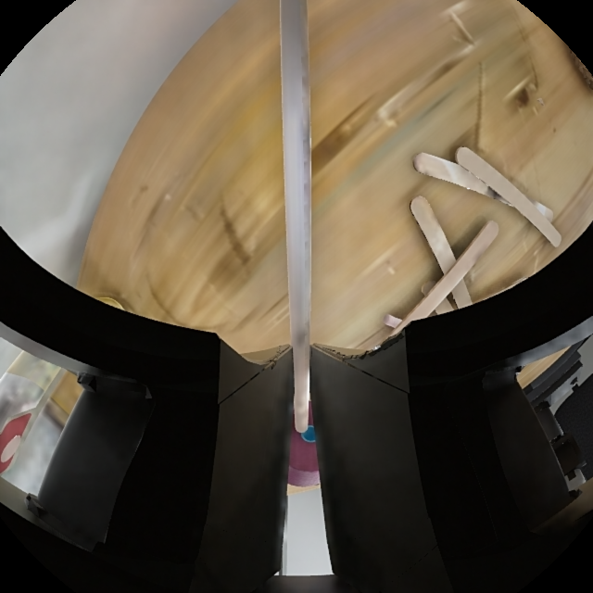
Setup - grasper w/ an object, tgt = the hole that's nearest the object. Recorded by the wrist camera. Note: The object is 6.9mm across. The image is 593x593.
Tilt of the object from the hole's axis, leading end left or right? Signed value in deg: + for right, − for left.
7.9
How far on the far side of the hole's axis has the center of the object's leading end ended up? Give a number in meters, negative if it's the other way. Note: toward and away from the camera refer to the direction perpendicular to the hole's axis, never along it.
0.0008
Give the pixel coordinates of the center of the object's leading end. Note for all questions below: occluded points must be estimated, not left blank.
(301, 427)
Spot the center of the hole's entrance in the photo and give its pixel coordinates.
(310, 433)
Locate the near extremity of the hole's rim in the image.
(308, 440)
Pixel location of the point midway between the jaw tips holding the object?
(300, 340)
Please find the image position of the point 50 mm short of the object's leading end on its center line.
(300, 371)
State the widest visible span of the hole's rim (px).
16 px
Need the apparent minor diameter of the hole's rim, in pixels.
14 px
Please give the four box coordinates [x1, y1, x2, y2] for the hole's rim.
[302, 427, 318, 440]
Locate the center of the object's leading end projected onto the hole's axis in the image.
(311, 432)
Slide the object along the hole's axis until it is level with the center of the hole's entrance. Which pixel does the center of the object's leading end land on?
(300, 429)
